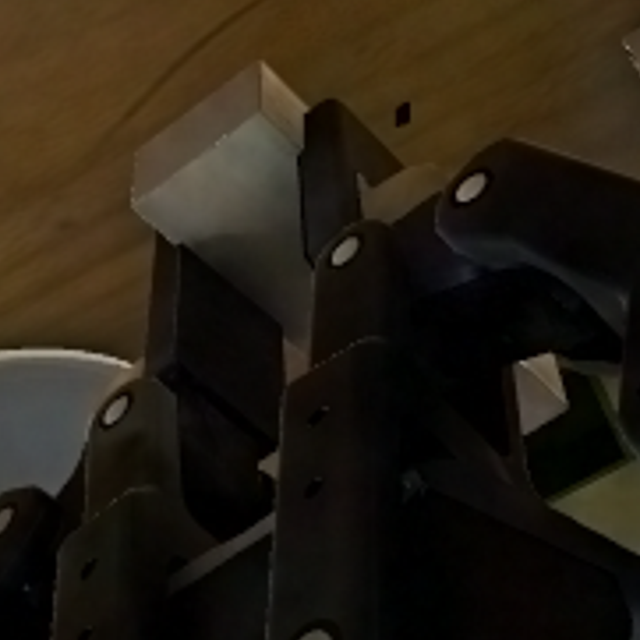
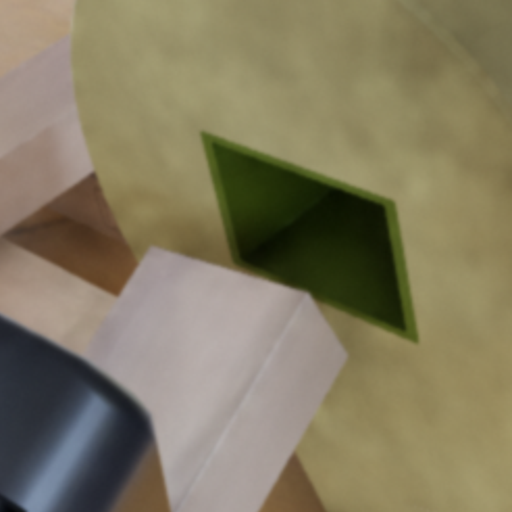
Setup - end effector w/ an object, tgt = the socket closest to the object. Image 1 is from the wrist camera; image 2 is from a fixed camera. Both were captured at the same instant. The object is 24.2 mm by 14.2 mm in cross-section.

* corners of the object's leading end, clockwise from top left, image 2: [150, 243], [309, 291], [350, 355], [196, 305]
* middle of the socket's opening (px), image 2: [307, 235]
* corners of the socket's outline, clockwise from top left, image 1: [441, 440], [582, 364], [625, 457], [476, 535]
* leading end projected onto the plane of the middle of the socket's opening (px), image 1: [525, 435]
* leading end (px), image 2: [249, 299]
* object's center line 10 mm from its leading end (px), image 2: [208, 366]
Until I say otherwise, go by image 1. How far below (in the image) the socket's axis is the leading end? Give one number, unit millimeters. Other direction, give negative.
-2
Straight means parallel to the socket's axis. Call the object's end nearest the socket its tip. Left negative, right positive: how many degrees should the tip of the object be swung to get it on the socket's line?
-13°
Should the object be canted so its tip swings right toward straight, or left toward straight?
Left
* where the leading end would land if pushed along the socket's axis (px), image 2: [309, 251]
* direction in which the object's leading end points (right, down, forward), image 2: [0.51, -0.81, 0.28]
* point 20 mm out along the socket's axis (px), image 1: [486, 410]
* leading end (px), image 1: [502, 415]
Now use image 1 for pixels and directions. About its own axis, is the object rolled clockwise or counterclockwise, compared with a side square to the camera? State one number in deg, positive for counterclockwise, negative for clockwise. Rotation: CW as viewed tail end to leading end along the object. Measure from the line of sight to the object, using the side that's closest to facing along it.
-24
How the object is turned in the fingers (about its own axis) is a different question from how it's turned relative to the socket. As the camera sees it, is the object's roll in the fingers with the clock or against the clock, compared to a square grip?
with the clock
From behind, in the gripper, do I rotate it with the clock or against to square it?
against
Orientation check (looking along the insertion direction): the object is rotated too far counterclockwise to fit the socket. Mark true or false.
False
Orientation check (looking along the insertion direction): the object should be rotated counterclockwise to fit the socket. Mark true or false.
True
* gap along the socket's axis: 11 mm
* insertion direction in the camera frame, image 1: [0.43, 0.47, 0.77]
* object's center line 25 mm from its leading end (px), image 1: [412, 332]
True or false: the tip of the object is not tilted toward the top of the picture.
True
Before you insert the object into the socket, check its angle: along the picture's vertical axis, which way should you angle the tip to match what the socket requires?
Up
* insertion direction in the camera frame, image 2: [0.72, -0.55, 0.42]
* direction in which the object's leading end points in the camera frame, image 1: [0.61, 0.62, 0.50]
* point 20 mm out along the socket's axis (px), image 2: [193, 323]
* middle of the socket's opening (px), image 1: [530, 448]
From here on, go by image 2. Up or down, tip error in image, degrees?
Up 19°
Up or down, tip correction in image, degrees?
Down 19°
